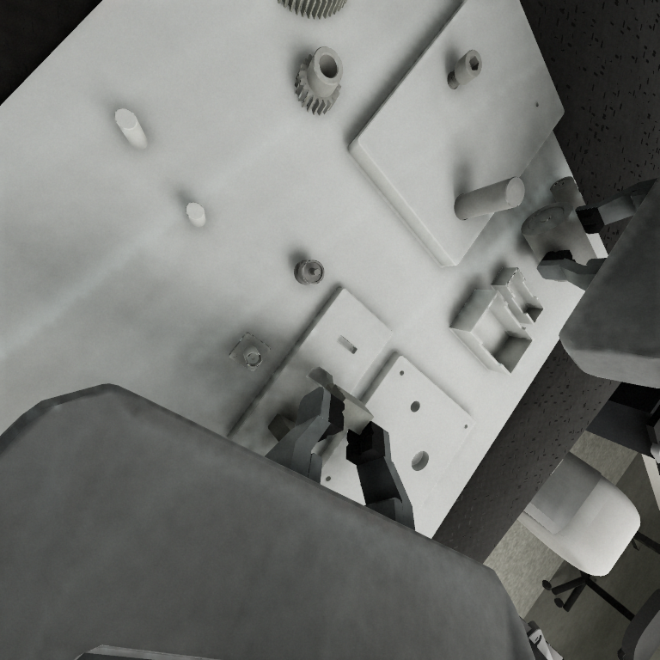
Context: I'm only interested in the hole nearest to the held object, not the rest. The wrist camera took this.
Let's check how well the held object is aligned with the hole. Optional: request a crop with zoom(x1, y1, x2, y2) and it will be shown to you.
zoom(270, 340, 370, 440)
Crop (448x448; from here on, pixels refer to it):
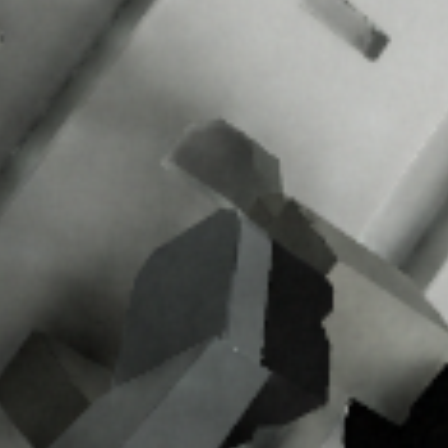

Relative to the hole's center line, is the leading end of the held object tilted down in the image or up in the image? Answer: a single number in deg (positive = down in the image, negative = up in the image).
-4

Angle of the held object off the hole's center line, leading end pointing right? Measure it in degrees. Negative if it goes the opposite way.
4

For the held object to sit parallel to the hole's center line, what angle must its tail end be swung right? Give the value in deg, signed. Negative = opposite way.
4

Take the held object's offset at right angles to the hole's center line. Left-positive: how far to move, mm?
3 mm

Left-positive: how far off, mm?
-3 mm

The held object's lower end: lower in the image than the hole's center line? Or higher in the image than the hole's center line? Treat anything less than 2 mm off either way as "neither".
lower

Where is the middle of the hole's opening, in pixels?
(230, 168)

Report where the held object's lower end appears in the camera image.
(295, 237)

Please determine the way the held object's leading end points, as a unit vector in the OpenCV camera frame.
[-0.31, -0.25, 0.92]

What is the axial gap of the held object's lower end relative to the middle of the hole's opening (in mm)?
15 mm

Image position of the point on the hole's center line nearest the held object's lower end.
(271, 208)

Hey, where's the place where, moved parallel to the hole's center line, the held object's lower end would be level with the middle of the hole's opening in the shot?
(253, 196)
